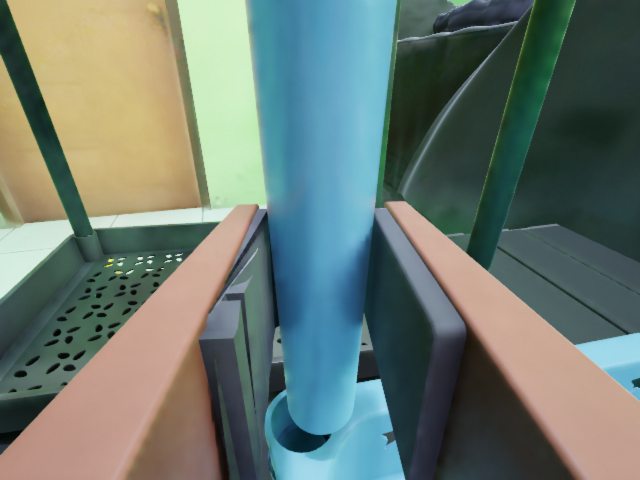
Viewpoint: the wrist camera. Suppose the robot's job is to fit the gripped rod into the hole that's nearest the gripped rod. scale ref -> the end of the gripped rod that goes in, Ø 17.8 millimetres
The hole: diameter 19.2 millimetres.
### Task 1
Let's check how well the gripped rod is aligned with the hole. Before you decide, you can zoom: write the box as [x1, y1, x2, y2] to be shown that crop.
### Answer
[100, 100, 480, 480]
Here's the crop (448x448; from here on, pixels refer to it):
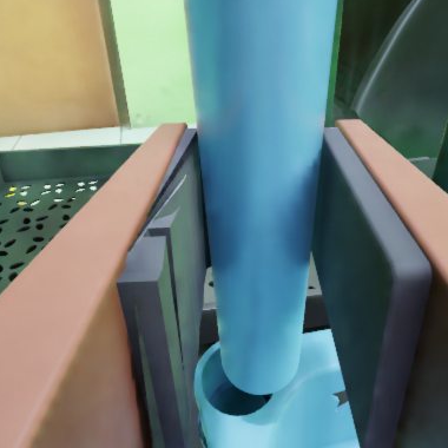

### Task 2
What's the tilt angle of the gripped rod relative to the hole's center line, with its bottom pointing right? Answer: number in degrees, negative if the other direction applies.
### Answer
+1

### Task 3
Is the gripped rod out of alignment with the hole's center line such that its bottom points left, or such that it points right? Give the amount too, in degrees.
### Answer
Right, 1°

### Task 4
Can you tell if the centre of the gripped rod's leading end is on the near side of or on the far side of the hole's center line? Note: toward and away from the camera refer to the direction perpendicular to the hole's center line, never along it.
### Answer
Near side

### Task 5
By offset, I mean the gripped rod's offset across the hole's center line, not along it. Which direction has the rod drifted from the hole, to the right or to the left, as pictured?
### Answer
It has drifted to the right.

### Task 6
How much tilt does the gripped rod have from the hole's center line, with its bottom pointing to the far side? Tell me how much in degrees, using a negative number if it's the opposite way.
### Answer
0
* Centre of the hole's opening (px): (239, 374)
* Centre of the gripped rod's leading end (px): (260, 358)
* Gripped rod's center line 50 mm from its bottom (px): (260, 166)
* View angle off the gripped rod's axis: 34°
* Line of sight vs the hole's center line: 32°
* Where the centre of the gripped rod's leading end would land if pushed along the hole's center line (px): (259, 394)
